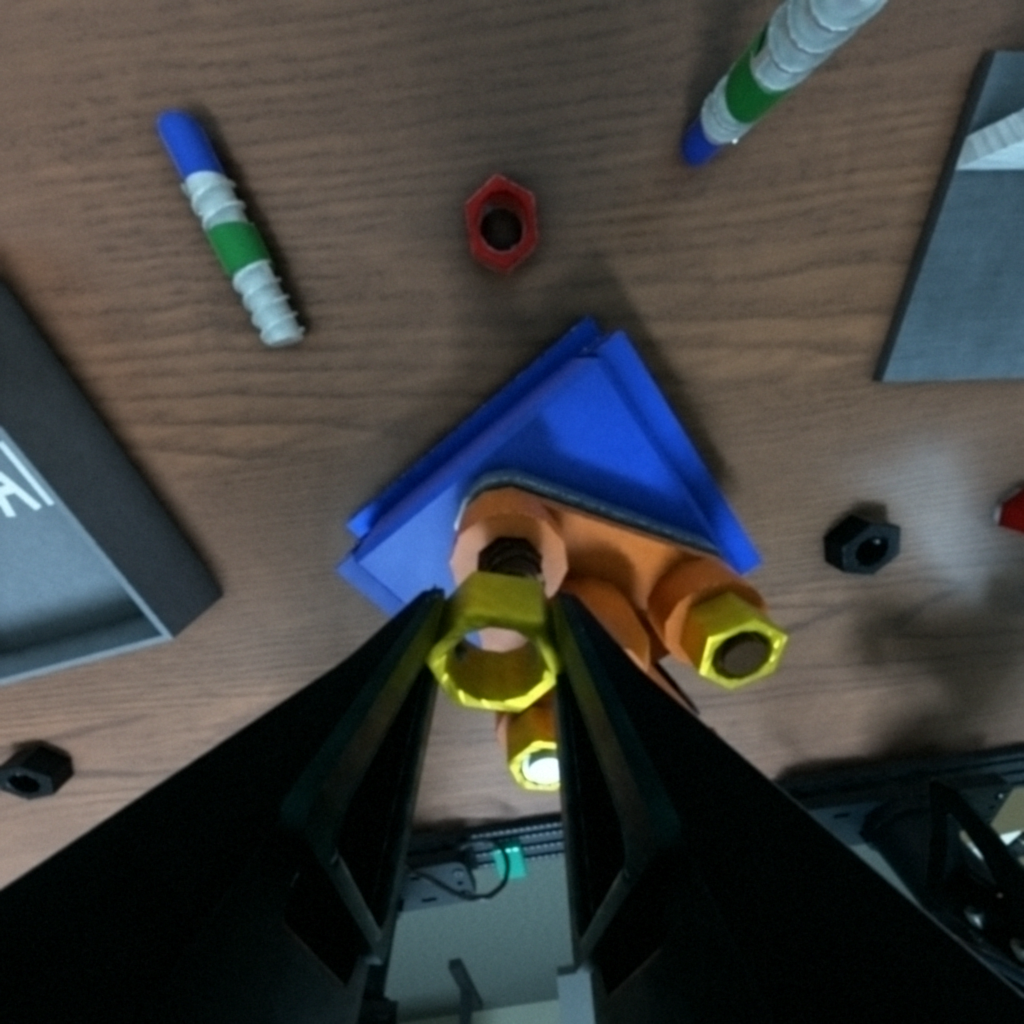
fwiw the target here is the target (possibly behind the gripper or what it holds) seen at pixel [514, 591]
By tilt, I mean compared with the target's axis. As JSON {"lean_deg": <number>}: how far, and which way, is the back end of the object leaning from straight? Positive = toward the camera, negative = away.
{"lean_deg": -3}
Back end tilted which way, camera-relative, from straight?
Away from the camera.
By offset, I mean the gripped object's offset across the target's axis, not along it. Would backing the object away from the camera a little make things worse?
No
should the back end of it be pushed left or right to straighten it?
right
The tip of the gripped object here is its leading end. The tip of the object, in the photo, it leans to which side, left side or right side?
right
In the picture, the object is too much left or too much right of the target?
Too much left
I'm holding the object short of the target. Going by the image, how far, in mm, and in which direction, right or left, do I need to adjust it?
5.4 mm, right
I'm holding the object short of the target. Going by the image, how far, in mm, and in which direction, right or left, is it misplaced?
5.4 mm, left
